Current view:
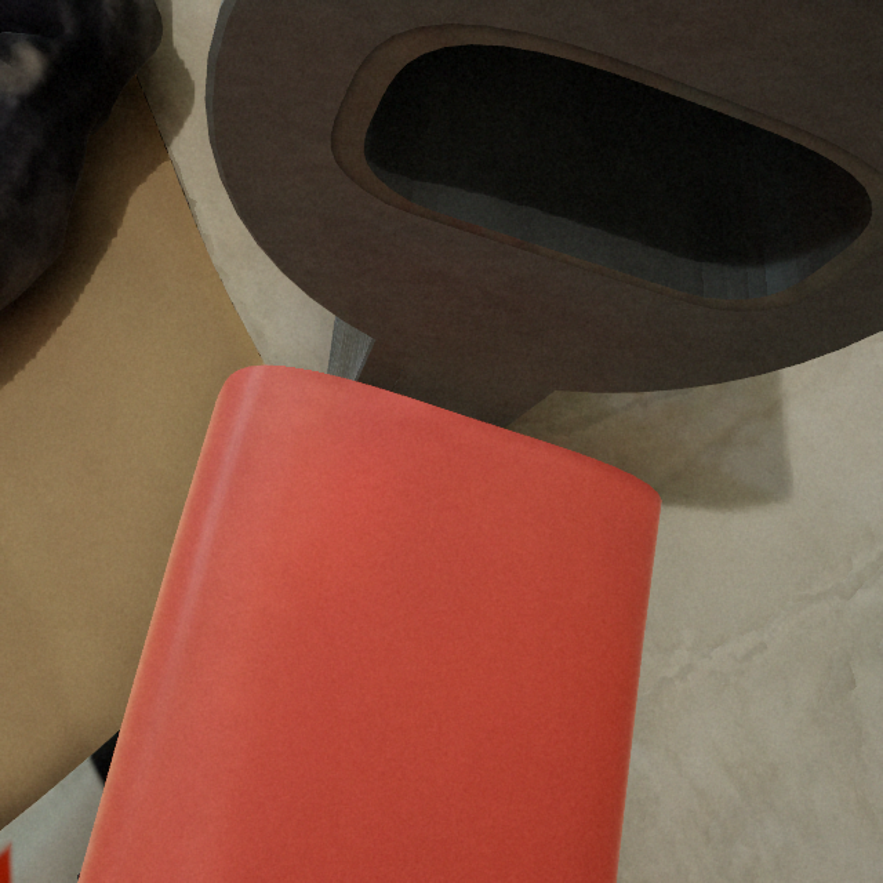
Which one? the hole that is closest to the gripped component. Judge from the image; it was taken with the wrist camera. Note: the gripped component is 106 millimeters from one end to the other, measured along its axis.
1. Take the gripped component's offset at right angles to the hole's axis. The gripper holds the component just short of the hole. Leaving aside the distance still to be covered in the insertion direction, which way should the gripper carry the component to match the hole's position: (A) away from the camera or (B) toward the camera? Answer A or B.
B

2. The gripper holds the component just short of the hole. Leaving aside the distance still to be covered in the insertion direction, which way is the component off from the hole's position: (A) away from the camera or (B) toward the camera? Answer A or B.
A

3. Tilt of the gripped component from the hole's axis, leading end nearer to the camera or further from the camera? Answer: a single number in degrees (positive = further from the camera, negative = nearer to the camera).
1

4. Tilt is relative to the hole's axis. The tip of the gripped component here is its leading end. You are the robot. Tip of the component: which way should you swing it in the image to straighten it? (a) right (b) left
b

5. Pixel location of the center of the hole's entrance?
(623, 185)

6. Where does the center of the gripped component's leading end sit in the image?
(443, 455)

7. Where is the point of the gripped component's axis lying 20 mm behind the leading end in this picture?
(401, 665)

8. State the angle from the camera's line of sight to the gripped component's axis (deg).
63

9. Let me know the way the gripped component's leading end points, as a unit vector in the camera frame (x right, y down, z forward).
[0.17, -0.87, 0.46]

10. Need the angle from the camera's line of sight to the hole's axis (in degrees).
48

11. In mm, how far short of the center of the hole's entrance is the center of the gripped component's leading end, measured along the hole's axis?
16.3 mm

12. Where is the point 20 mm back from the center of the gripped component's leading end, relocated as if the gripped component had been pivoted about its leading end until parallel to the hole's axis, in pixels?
(426, 669)

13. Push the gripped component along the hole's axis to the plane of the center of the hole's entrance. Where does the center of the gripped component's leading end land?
(454, 310)

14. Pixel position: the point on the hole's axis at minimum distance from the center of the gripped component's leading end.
(626, 351)
